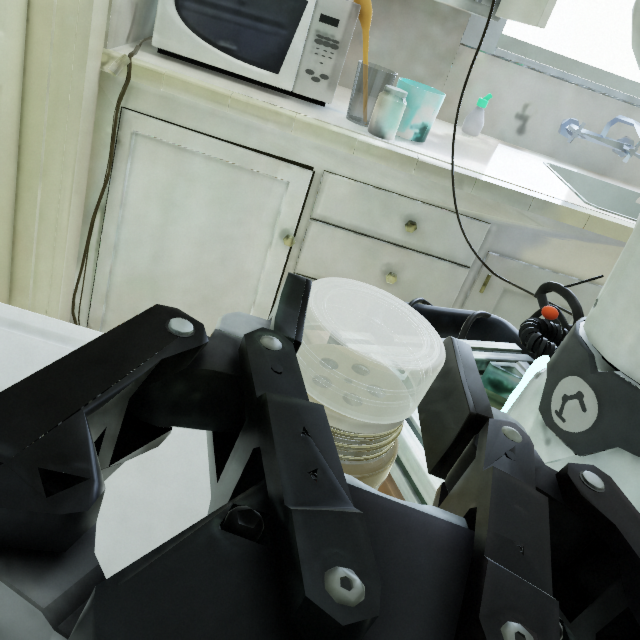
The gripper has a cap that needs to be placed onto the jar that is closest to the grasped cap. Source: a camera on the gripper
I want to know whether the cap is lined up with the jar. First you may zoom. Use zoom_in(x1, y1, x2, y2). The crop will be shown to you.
zoom_in(170, 210, 450, 490)
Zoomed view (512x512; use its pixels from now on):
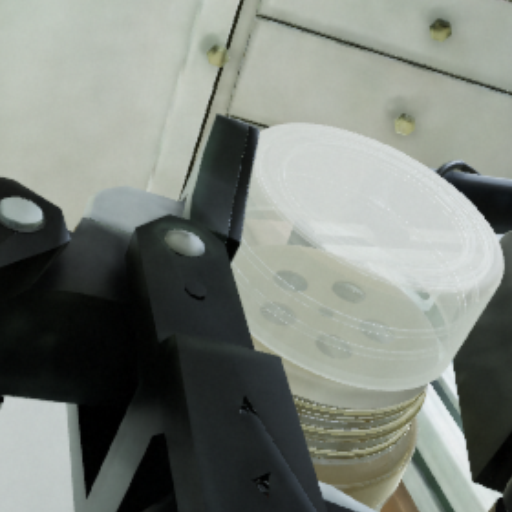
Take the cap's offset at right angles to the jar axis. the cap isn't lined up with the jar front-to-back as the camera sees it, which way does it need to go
back, away from the camera
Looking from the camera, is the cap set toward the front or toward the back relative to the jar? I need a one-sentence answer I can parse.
It is set toward the front.
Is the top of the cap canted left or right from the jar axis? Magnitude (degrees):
Right, 6 degrees
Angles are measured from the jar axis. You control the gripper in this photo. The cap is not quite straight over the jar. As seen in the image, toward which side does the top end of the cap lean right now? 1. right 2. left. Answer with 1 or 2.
1
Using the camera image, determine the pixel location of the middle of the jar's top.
(326, 311)
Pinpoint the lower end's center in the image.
(329, 291)
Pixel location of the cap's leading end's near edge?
(299, 366)
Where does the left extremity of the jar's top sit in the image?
(213, 266)
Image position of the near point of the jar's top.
(300, 378)
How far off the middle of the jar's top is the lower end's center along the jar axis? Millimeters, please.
5 mm
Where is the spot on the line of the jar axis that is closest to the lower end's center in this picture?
(335, 288)
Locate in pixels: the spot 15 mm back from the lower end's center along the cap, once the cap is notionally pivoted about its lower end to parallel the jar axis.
(359, 212)
